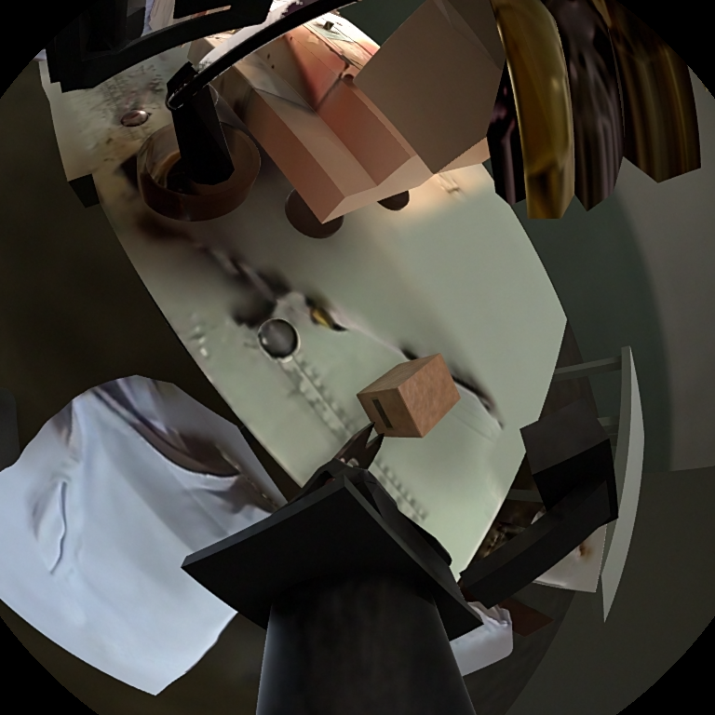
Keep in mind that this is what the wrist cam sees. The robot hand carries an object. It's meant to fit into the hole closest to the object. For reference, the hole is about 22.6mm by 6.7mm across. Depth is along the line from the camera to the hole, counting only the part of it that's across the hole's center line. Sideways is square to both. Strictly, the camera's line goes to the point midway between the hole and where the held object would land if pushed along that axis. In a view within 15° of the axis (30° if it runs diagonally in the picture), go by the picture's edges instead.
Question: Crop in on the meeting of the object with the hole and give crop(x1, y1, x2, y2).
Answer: crop(310, 380, 420, 490)
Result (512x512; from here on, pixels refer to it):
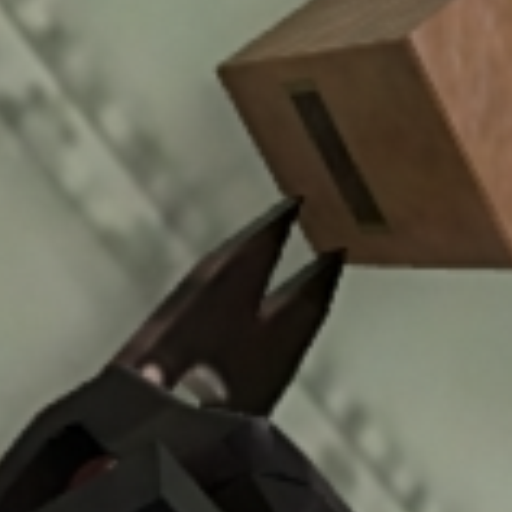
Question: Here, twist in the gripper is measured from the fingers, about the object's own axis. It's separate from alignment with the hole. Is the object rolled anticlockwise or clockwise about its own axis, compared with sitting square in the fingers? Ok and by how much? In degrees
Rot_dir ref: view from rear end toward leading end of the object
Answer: 2° anticlockwise
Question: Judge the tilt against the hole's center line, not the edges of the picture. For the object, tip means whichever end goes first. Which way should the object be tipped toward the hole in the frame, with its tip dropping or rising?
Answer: dropping
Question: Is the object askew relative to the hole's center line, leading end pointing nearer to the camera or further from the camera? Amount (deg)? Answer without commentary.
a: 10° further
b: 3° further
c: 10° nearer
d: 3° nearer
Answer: b
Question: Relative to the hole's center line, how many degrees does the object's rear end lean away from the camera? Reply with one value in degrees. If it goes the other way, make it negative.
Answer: -3
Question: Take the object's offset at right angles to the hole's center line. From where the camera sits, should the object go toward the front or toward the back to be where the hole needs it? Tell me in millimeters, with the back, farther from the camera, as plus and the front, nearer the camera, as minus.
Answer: -11.8 mm
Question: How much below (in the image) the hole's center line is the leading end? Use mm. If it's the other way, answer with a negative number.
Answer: +5.3
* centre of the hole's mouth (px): (337, 159)
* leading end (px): (316, 223)
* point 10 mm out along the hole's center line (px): (290, 197)
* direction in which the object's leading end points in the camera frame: [0.54, -0.55, 0.64]
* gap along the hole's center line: 2.8 mm
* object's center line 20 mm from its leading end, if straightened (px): (222, 300)
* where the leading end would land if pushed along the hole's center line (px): (328, 213)
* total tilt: 12°
